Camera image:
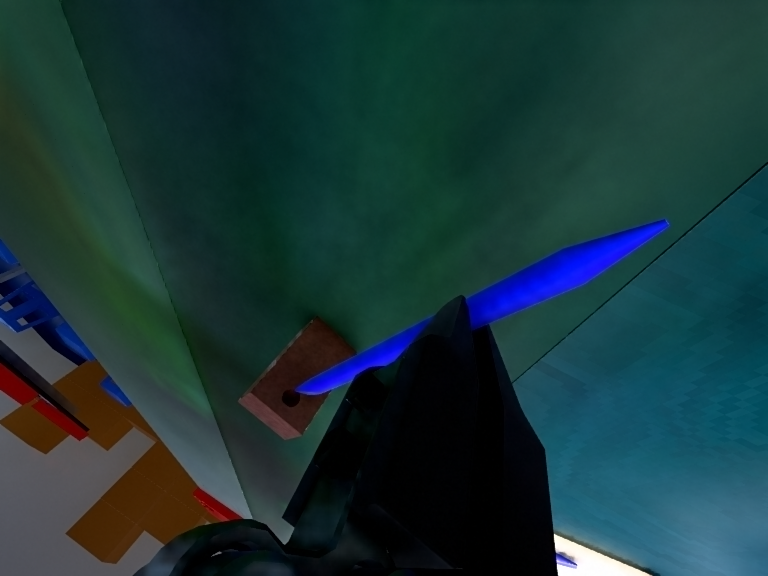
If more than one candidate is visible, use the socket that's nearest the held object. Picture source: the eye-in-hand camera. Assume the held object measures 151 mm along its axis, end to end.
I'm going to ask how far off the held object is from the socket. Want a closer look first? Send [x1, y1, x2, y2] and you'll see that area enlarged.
[260, 340, 360, 440]
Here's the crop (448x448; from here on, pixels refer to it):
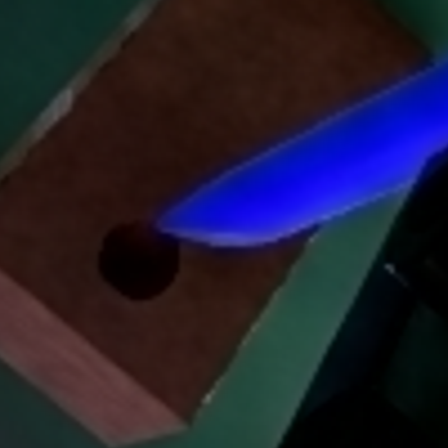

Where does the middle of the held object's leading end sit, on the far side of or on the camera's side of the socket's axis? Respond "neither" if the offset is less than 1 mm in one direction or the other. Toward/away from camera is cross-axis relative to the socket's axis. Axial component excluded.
Far side

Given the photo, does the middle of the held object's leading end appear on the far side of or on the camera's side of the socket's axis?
Far side

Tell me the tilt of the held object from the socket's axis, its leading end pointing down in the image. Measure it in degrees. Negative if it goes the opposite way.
-1
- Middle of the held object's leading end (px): (187, 234)
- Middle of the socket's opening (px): (140, 257)
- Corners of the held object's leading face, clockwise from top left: (154, 220), (222, 238), (220, 249), (151, 231)
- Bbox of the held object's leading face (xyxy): [151, 220, 222, 249]
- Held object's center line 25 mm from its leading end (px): (289, 187)
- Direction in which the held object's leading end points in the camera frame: [-0.59, 0.42, 0.69]
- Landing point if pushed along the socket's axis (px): (158, 249)
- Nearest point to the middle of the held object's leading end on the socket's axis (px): (168, 243)
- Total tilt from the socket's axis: 1°
